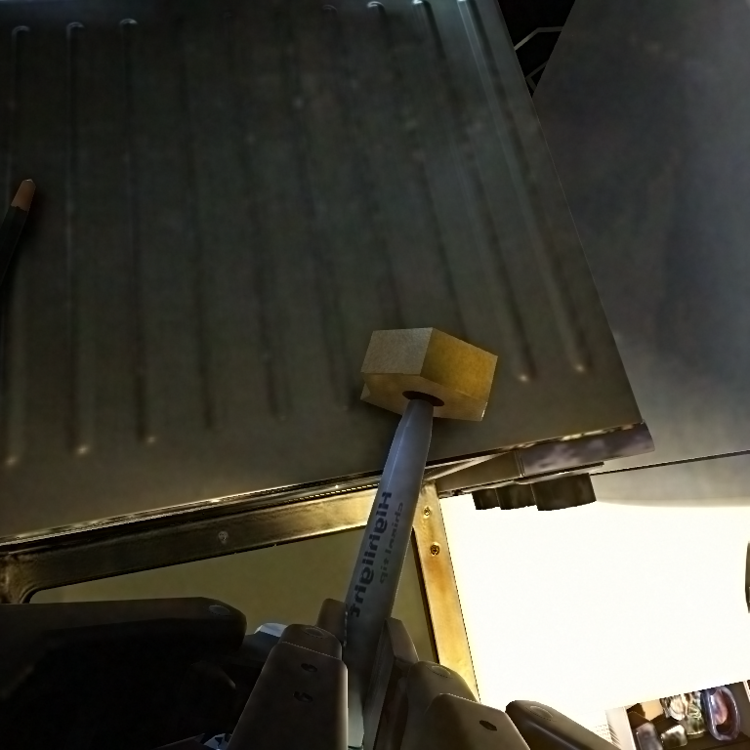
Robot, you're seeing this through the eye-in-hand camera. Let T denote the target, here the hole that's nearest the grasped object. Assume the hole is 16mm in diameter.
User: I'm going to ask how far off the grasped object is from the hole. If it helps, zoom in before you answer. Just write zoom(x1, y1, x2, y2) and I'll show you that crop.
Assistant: zoom(360, 370, 520, 530)
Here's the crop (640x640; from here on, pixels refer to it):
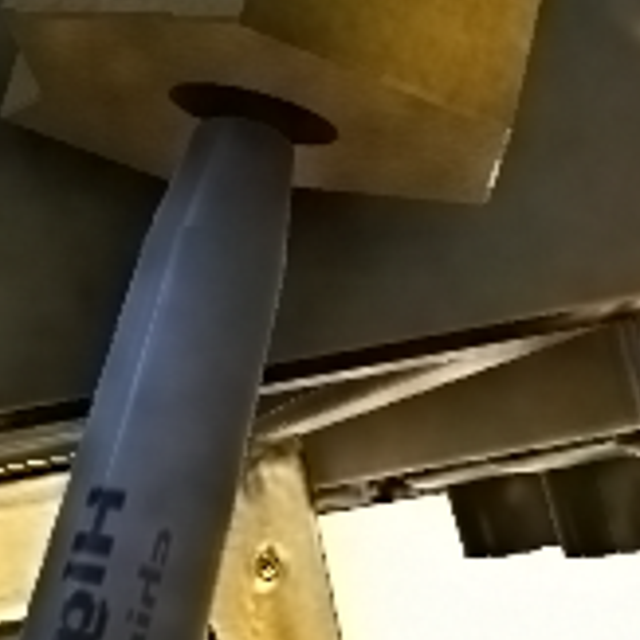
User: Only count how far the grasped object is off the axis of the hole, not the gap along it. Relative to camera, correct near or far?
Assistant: Far
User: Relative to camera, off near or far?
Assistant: Near
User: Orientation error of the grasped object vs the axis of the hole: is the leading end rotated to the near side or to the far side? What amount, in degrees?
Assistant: far side, 12.4°
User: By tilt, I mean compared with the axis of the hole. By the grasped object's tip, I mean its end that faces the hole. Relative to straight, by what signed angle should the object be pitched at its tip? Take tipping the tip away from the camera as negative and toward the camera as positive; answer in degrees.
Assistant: +12.4°
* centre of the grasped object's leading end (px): x=244, y=140
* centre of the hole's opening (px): x=252, y=115
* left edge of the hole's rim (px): x=167, y=92
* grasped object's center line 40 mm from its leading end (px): x=130, y=572
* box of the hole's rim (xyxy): [168, 82, 338, 145]
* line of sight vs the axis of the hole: 74.7°
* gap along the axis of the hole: 3 mm
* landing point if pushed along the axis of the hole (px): x=253, y=107
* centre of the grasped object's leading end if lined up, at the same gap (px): x=244, y=147
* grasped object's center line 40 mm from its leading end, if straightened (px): x=126, y=585
